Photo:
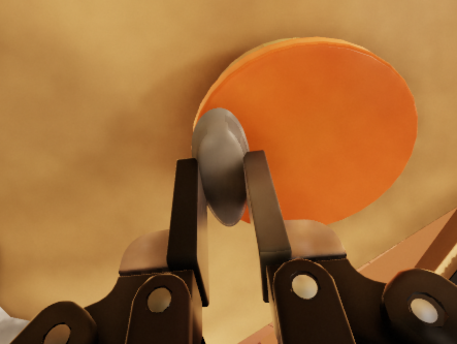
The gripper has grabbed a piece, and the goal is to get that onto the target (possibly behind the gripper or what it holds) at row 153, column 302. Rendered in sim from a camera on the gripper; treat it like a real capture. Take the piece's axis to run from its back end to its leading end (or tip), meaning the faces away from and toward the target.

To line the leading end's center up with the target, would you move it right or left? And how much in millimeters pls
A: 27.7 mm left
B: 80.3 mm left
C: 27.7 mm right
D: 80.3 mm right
C
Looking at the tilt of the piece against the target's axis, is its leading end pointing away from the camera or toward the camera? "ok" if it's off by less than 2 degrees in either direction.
ok
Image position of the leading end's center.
(223, 174)
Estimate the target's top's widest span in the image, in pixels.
233 px
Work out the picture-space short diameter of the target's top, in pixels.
182 px
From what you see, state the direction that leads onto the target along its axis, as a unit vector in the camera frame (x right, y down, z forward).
[0.01, -0.46, 0.89]
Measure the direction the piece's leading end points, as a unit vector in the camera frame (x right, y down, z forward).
[0.01, -0.47, 0.88]
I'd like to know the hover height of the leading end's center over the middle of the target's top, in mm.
6.9 mm
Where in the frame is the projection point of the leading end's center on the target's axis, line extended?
(308, 165)
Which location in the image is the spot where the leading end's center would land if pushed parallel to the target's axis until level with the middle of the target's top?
(222, 161)
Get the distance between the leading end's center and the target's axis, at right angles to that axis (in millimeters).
28.1 mm
